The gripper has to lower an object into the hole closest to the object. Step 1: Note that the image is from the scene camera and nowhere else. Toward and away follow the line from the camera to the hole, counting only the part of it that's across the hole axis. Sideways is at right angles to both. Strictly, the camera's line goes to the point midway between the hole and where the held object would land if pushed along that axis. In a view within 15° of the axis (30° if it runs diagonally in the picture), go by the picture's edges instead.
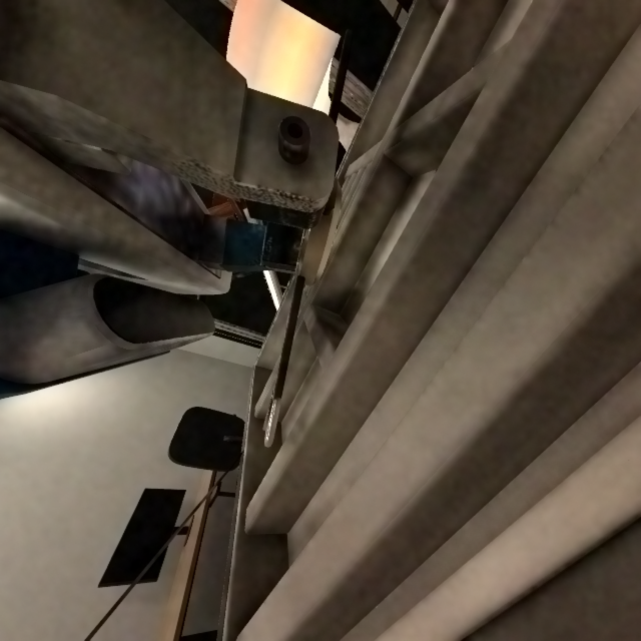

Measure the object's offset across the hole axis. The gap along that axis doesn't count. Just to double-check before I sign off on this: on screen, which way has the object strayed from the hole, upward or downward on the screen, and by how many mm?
Downward, 6 mm
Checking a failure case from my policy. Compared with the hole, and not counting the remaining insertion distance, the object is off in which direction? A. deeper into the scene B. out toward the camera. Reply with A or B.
A
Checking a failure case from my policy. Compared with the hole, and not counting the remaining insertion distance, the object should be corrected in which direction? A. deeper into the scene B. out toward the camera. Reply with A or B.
B
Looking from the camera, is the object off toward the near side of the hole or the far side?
Far side
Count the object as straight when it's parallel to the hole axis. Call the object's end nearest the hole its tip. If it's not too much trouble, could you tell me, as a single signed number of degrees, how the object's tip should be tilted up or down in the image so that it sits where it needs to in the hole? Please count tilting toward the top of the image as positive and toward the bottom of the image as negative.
-12.5°
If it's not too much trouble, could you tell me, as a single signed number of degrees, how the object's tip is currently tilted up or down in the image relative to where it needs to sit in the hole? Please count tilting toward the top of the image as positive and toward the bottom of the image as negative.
+12.5°
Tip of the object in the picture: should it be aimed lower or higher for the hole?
lower
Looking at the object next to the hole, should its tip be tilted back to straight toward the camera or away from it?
Its tip should be tilted back away from the camera.
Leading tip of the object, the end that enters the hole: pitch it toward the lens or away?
Away
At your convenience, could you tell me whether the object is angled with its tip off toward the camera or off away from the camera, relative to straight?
Toward
